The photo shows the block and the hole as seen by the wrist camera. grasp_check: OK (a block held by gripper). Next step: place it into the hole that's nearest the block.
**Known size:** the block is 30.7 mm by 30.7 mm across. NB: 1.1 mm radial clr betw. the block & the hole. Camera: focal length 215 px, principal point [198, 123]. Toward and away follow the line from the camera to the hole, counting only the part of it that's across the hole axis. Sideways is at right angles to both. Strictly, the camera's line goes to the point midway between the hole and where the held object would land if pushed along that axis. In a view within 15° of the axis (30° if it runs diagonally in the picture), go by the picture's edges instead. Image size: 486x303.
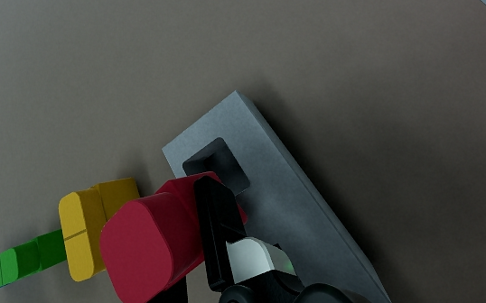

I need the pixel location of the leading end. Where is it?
[209, 210]

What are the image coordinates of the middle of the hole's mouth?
[213, 174]

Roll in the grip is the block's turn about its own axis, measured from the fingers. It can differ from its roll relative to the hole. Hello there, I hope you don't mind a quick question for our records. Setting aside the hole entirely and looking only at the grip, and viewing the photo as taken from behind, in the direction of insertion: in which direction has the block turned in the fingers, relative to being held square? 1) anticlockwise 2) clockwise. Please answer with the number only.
1

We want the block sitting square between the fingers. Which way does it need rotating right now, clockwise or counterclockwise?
It needs rotating clockwise, by 9°.

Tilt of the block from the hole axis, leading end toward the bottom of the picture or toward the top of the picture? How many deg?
1° down

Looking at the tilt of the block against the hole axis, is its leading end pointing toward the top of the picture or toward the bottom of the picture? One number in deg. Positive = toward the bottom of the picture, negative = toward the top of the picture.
1

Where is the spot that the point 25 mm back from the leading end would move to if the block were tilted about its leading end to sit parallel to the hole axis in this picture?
[185, 225]

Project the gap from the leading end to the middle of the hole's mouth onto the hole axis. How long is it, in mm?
10.7 mm

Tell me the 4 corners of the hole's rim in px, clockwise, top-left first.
[180, 164], [220, 135], [252, 185], [206, 213]

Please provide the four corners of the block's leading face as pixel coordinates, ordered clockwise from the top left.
[175, 202], [212, 168], [250, 219], [207, 253]

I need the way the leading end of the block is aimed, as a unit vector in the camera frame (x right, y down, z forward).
[0.47, 0.12, 0.87]

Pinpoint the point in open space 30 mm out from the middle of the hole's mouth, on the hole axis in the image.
[187, 180]

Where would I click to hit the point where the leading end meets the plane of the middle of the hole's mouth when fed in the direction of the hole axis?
[217, 205]

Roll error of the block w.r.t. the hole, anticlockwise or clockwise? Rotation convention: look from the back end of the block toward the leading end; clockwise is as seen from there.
anticlockwise

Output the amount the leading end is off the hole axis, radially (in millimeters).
17.8
